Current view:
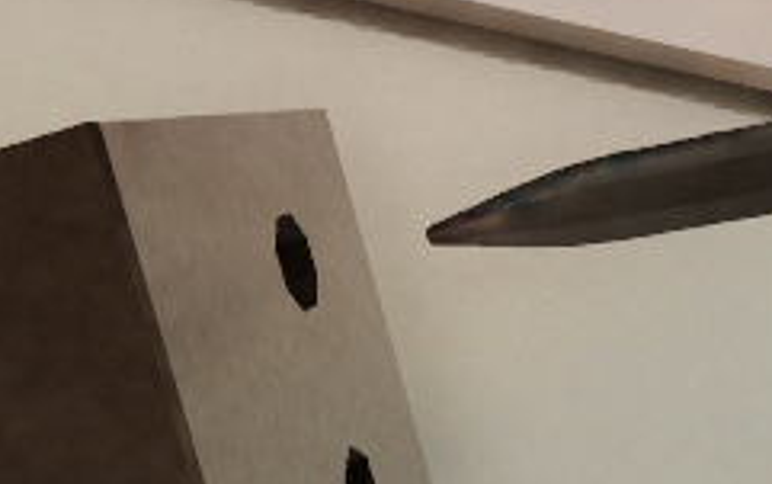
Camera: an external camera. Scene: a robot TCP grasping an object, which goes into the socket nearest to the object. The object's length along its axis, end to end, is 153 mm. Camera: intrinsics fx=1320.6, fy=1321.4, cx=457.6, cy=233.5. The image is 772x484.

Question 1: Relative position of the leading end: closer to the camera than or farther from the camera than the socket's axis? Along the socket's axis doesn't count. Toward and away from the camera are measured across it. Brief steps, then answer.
Leading end at (427, 236), socket at (297, 262)
Gap along the axis ≈ 11.4 mm
Pushed straight in, it lands at (308, 267)
Its miss has a component of 9.9 px farther from the camera
Scale that way ≈ 3.7 px/mm
Offset = 9.9 / 3.7 = 2.7 mm
=> farther

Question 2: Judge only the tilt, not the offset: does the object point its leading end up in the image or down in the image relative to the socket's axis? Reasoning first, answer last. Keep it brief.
Leading end at (427, 236)
20 mm back along its center line: (644, 191)
If it were straight, that would be at (648, 177)
The difference has a component of 12.0 px down in the image
At about 11.92 px/mm, that's 12.0 / 11.92 = 1.0 mm
Its rear end leans asin(1.0 / 20) = 3° that way, so its leading end points up in the image
=> up

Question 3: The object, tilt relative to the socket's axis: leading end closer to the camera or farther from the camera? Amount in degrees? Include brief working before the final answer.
If it were straight, the object would be seen about 76° from end-on
It's seen about 66° from end-on
Its rear end leans 76 - 66 = 10° closer to the camera, so its leading end points farther from the camera
=> 10° farther

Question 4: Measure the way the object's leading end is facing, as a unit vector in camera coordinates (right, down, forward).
[-0.90, 0.19, 0.39]
